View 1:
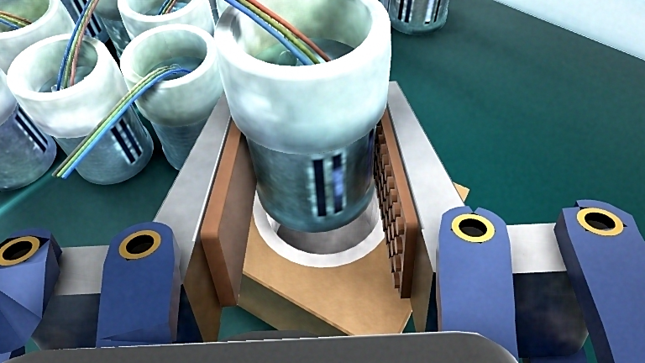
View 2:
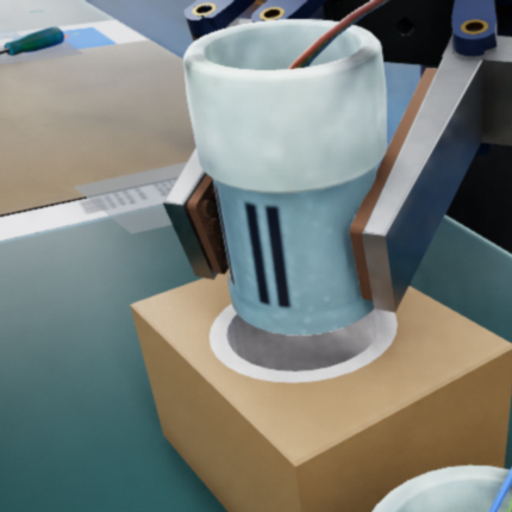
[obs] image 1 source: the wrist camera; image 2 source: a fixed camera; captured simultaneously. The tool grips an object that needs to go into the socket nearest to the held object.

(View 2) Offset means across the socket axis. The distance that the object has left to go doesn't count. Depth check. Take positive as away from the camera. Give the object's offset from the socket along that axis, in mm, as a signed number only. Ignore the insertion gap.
-1.0
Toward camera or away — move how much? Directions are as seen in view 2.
1.0 mm away from the camera.
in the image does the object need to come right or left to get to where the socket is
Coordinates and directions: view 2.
left
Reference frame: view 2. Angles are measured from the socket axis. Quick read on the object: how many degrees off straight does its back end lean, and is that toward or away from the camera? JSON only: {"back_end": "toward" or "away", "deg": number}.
{"back_end": "toward", "deg": 4.2}
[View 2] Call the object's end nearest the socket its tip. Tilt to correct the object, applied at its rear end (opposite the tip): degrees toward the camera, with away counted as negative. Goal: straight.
-4.2°
